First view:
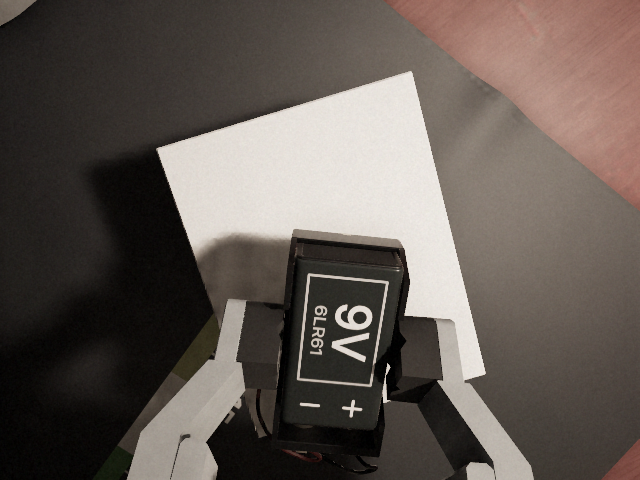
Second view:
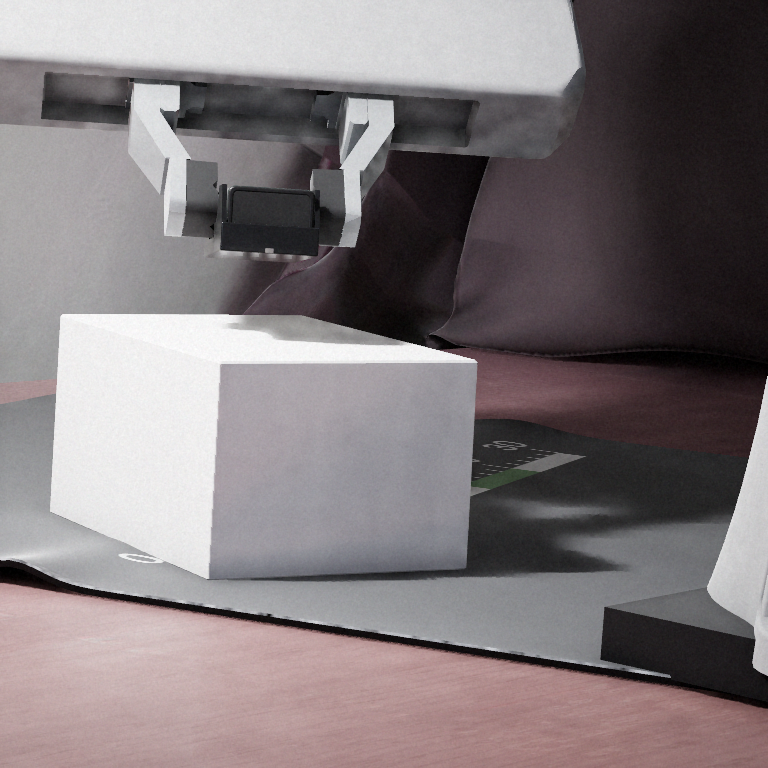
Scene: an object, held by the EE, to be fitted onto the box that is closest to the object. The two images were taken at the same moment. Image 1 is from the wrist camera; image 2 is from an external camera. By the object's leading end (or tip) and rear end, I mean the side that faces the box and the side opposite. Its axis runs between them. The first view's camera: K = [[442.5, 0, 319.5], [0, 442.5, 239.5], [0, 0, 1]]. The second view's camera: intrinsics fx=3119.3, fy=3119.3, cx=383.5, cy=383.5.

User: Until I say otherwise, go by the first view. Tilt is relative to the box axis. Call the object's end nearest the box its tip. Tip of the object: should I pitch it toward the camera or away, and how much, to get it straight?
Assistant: Away, 7°
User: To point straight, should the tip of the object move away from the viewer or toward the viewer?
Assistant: away
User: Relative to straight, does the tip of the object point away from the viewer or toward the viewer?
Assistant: toward
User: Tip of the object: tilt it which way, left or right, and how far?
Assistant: 2° to the left
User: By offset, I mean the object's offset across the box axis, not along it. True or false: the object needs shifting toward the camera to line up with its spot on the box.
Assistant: True
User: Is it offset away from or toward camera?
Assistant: Away
